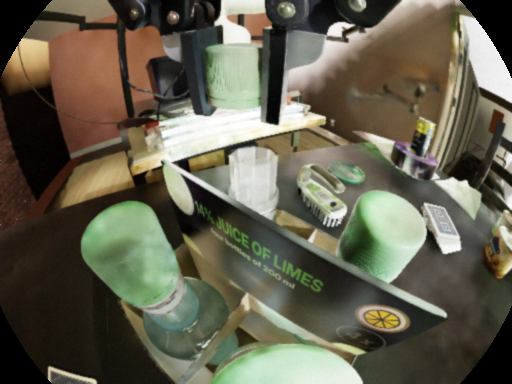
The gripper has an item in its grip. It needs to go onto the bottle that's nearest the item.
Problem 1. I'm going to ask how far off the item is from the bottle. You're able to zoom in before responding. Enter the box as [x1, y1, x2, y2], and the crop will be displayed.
[130, 40, 310, 220]
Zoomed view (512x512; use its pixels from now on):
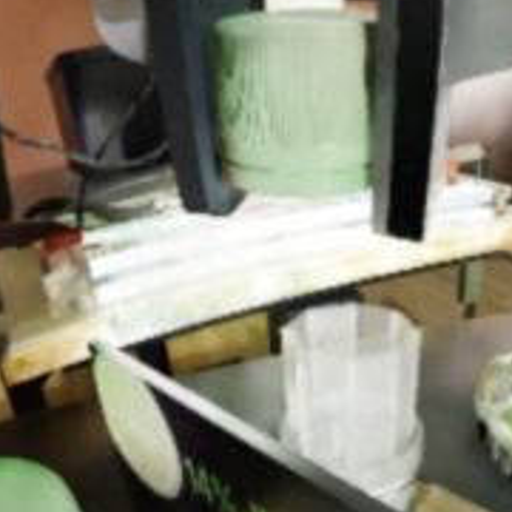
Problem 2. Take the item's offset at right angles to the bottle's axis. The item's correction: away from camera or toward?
Toward the camera.
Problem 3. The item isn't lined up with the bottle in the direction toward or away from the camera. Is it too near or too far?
Too far
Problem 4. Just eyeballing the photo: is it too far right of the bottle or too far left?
It's too far left.
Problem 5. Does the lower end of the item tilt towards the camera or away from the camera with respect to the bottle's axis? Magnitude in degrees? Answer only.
away, 12.7 degrees
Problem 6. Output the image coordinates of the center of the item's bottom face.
[308, 165]
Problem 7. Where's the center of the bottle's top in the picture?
[350, 329]
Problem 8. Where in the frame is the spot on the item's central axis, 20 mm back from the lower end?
[307, 34]
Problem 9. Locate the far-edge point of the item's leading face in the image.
[310, 139]
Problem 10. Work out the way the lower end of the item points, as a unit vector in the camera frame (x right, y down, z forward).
[-0.03, 0.66, 0.75]
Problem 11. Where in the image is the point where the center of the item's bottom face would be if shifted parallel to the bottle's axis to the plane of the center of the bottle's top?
[312, 306]
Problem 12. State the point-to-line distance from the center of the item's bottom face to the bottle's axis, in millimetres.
11 mm
